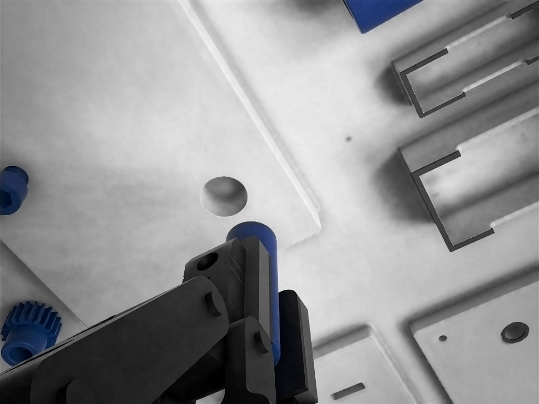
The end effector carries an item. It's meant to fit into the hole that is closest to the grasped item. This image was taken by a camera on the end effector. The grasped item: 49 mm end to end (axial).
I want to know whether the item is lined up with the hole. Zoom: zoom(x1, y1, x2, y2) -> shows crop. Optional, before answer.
zoom(180, 140, 340, 300)
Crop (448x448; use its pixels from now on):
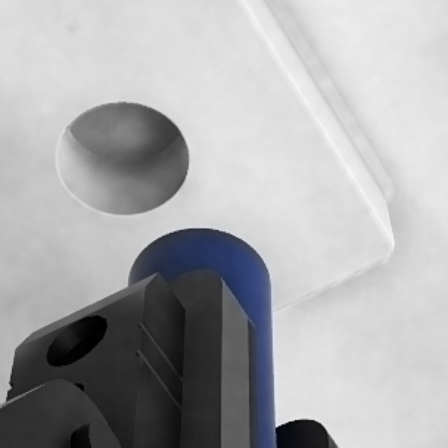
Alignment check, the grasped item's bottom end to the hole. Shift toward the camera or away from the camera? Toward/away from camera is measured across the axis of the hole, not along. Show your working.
Leading end at [199, 285], hole at [122, 160]
Gap along the axis ≈ 30.1 mm
Pushed straight in, it lands at [196, 149]
Its miss has a component of 12.0 px toward the camera
Scale that way ≈ 6.68 px/mm
Offset = 12.0 / 6.68 = 1.8 mm
Answer: away
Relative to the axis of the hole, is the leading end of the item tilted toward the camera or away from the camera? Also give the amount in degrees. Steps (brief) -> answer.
If it were straight, the item would be seen about 35° from end-on
It's seen about 35° from end-on
Its tail end leans 35 - 35 = 0°
Answer: 0°
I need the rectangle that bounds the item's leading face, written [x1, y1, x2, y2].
[128, 225, 270, 342]
